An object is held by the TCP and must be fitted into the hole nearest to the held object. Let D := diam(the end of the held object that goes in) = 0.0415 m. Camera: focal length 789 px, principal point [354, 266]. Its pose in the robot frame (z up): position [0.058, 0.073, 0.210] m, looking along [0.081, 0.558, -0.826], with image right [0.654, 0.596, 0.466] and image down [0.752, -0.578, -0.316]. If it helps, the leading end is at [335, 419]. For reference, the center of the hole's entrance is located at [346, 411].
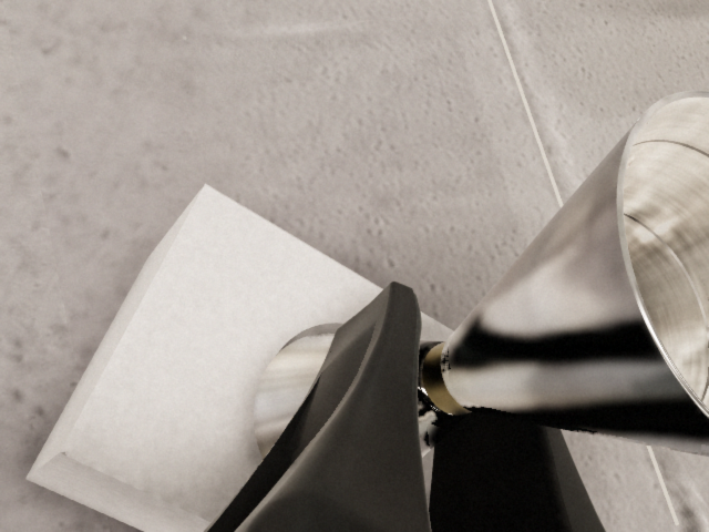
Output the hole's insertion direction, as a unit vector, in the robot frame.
[0.00, 0.00, -1.00]
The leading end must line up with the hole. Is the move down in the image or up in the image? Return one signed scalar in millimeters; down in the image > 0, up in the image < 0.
-1.0
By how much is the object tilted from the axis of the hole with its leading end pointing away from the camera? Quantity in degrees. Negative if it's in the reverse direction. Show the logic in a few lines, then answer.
Leading end at [335, 419]
50 mm back along its center line: [457, 376]
If it were straight, that would be at [457, 376]
The difference has a component of 0.3 px farther from the camera
At about 4.34 px/mm, that's 0.3 / 4.34 = 0.1 mm
Its tail end leans asin(0.1 / 50) = 0° that way
Answer: 0
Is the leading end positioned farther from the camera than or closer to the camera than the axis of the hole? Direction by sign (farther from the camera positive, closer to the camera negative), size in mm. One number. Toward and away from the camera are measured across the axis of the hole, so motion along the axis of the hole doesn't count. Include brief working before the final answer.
Leading end at [335, 419], hole at [346, 411]
Gap along the axis ≈ 1.9 mm
Pushed straight in, it lands at [332, 420]
Its miss has a component of 16.3 px closer to the camera
Scale that way ≈ 3.68 px/mm
Offset = 16.3 / 3.68 = 4.4 mm
Answer: -4.4
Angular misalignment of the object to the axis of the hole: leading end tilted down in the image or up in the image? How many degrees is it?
0°
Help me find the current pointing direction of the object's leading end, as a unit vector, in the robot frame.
[0.00, 0.00, -1.00]
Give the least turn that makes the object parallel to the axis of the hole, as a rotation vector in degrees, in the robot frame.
[0, 0, 0]
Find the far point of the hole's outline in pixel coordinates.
[417, 386]
